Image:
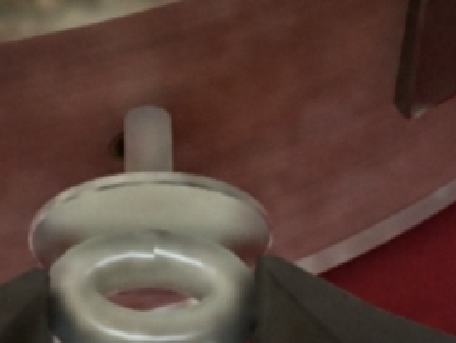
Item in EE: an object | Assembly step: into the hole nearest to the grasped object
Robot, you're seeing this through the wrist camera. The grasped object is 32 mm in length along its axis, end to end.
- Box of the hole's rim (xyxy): [115, 131, 162, 158]
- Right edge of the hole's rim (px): [163, 138]
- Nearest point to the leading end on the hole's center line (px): [141, 154]
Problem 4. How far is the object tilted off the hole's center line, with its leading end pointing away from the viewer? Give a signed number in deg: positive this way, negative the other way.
3.1
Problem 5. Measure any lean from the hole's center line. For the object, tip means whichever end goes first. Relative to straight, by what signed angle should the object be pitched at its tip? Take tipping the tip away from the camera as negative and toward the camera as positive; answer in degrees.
+3.1°
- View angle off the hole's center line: 60.3°
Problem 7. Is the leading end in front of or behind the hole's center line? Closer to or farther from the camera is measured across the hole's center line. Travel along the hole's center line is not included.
In front
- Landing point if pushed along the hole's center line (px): [145, 109]
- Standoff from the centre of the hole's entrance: 0.001 m
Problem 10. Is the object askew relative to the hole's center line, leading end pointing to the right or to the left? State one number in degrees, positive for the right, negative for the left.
12.5
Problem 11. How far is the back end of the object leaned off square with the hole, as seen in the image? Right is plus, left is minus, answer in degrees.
-12.5°
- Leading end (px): [147, 118]
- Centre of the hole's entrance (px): [139, 145]
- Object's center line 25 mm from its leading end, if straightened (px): [203, 309]
